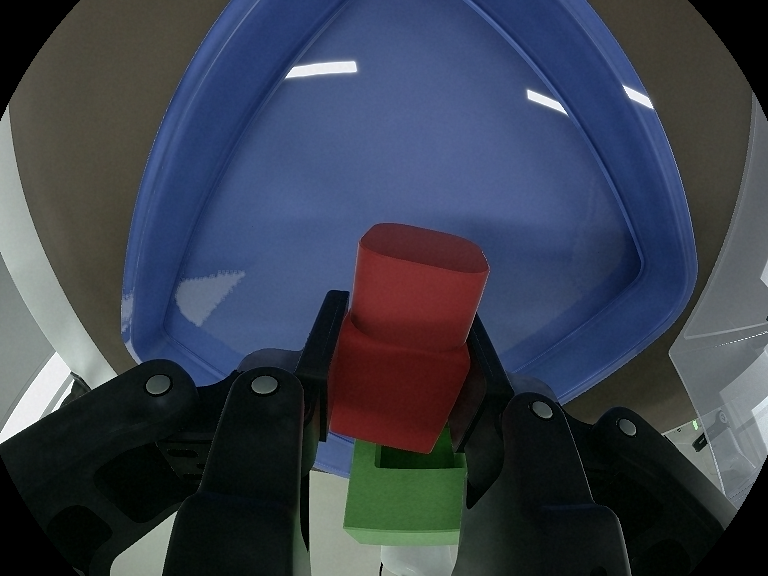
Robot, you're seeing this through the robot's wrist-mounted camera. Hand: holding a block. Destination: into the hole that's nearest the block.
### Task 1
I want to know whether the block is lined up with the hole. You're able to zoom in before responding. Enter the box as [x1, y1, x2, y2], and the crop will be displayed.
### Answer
[170, 190, 520, 540]
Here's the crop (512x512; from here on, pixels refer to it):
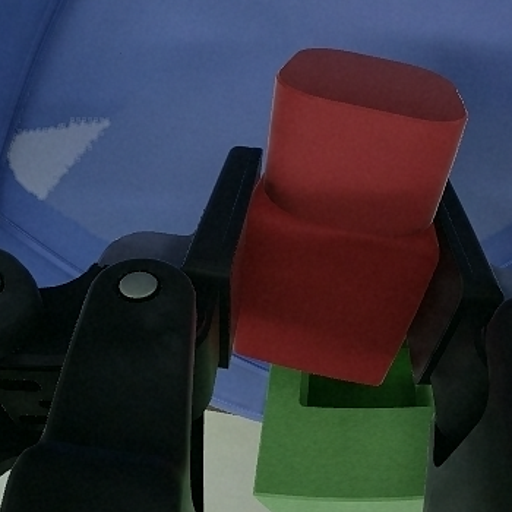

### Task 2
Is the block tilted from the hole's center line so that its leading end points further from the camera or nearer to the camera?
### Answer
Nearer

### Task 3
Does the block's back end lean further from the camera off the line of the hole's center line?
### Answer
Yes

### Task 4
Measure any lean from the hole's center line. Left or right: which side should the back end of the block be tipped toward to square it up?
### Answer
Left

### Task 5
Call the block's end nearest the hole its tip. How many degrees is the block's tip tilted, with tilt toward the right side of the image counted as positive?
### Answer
-9°

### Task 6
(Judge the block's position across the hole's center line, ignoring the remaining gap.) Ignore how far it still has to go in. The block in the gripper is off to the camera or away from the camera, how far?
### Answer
Away from the camera, 1.5 mm.

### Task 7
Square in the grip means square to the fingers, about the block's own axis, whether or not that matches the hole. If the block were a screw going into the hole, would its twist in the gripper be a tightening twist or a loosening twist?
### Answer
It would be a tightening twist of 7 degrees.

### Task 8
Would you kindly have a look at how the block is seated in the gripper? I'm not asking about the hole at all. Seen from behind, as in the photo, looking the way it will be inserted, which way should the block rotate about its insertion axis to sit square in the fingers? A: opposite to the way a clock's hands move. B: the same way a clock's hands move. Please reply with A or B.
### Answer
A

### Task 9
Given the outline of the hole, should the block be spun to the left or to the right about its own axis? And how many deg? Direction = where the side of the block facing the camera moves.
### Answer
7° right

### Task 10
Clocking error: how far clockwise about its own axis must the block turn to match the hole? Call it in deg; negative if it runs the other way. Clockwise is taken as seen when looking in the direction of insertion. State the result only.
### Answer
-7
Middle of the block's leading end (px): [318, 317]
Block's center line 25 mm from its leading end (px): [339, 236]
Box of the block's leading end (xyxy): [231, 258, 388, 387]
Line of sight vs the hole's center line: 28°
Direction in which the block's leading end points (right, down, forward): [-0.15, 0.88, 0.45]
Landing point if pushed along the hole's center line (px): [319, 339]
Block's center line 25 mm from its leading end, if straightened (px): [317, 247]
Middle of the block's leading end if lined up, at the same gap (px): [374, 326]
